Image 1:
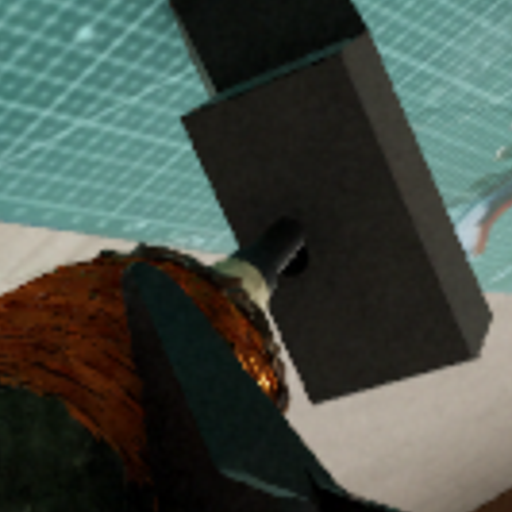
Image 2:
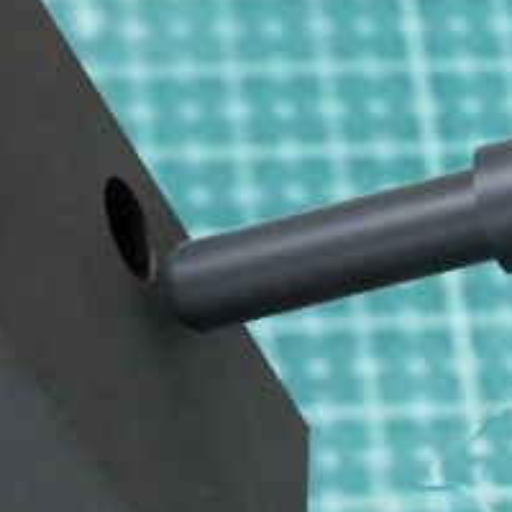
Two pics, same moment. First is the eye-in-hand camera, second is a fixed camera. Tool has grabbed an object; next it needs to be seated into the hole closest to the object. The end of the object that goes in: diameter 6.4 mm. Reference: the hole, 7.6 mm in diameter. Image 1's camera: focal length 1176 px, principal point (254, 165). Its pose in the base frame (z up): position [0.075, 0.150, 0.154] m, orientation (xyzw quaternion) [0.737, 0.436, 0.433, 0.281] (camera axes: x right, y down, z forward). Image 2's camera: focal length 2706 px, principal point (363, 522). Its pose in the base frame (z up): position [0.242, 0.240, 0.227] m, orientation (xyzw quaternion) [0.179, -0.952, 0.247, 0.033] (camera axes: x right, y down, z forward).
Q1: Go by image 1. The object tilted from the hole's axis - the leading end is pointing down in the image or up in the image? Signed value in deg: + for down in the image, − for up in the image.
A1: +3
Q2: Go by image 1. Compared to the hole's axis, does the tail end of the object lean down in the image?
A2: No
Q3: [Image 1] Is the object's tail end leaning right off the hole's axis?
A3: Yes
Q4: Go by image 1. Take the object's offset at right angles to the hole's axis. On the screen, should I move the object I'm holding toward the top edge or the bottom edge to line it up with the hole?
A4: bottom
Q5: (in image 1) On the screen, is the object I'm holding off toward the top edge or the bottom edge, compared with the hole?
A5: top
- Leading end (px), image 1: (288, 233)
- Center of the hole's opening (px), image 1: (288, 256)
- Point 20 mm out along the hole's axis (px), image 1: (252, 298)
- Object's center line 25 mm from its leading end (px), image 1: (247, 277)
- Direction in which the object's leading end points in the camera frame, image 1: [0.29, -0.23, 0.93]
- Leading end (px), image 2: (179, 291)
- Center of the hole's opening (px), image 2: (130, 229)
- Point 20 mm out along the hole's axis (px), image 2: (399, 138)
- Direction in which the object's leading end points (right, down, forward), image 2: [-0.93, 0.21, 0.30]
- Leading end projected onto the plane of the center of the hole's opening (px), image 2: (156, 298)
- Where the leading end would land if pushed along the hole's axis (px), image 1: (291, 229)
